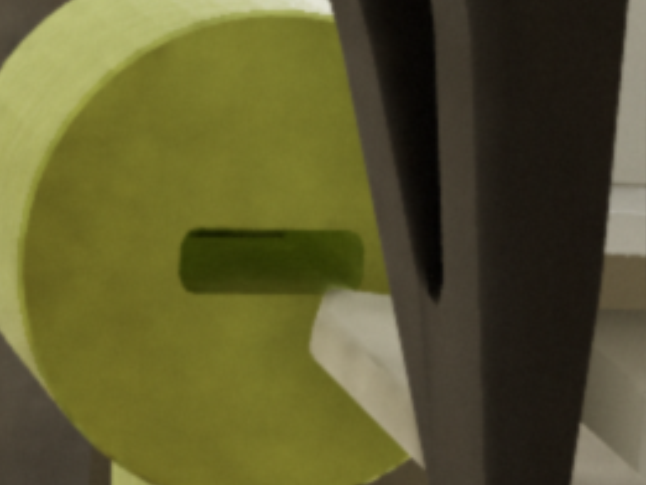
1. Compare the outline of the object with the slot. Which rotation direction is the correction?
Counterclockwise

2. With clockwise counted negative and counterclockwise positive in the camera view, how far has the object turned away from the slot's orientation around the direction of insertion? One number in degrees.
-7°

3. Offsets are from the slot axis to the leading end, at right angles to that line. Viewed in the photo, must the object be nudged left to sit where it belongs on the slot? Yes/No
Yes

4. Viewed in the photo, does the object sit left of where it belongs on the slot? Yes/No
No
